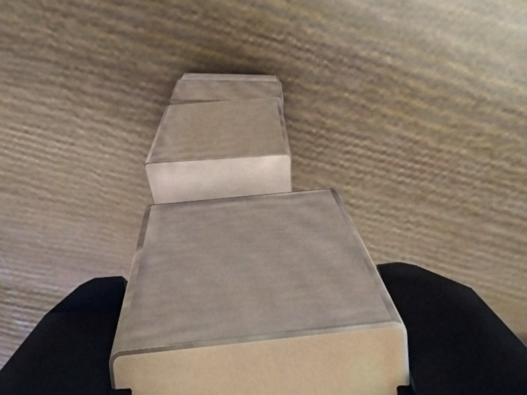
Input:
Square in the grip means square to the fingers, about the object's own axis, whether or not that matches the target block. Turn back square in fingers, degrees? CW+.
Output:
+2°

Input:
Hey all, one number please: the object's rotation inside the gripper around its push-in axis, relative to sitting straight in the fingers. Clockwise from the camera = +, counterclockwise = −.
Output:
-2°

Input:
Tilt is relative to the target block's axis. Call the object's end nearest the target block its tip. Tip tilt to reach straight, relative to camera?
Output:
8° toward the camera.

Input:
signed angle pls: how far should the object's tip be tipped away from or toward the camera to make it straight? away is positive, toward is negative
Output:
-8°

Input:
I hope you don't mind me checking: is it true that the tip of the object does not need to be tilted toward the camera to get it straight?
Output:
No

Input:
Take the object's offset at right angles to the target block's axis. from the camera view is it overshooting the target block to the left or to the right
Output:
to the right

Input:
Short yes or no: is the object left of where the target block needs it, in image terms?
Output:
No

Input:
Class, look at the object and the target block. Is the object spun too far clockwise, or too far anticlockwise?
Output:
anticlockwise

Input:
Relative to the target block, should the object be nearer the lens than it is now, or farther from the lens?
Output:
Farther
